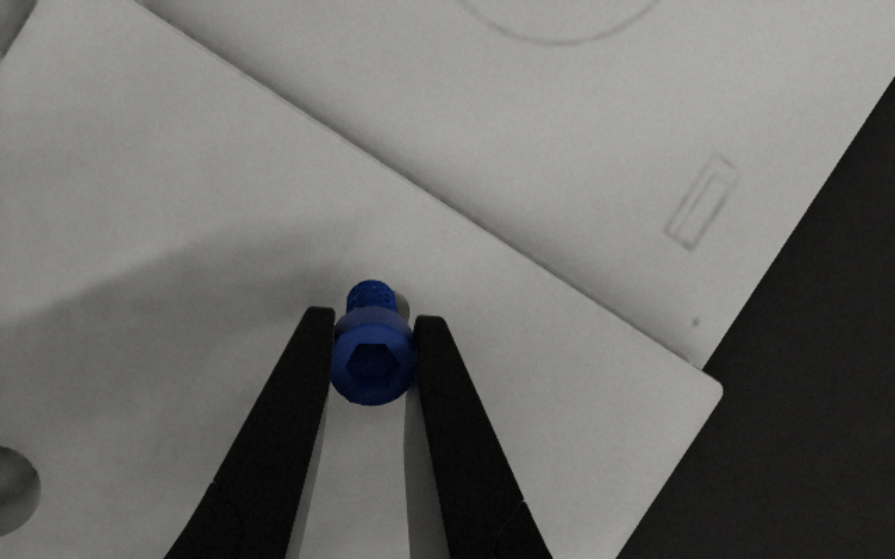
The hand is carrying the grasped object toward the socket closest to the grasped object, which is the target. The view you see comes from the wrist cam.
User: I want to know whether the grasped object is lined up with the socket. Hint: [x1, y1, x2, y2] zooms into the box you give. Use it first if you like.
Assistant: [250, 190, 500, 440]
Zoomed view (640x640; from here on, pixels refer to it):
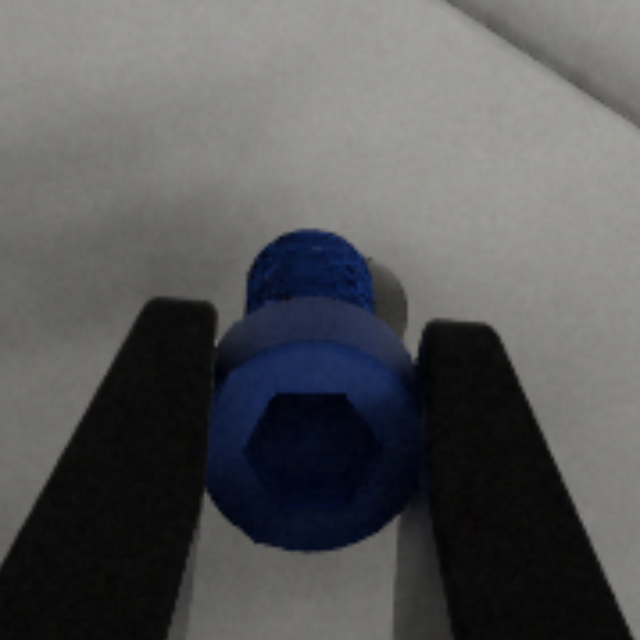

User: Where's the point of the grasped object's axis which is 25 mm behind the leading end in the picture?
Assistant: (311, 426)

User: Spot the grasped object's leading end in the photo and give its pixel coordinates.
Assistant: (309, 285)

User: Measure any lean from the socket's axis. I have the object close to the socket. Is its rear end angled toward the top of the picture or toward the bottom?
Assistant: Bottom

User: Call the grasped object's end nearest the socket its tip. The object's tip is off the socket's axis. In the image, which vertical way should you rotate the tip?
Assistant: Down

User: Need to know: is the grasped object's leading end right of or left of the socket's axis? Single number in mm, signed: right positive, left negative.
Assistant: -5.4

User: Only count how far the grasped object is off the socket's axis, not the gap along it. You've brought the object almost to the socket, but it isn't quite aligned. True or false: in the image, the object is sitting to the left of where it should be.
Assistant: True

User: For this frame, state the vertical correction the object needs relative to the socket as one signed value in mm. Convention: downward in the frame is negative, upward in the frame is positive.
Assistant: -5.8 mm

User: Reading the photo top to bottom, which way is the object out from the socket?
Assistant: Toward the top

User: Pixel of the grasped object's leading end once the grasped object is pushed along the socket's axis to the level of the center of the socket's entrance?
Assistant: (270, 246)

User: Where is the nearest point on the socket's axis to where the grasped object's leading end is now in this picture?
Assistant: (387, 360)

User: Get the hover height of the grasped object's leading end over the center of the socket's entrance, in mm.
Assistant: 9.9 mm

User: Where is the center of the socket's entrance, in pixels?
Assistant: (346, 318)

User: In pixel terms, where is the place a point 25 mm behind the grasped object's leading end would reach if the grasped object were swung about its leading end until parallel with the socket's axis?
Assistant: (425, 404)
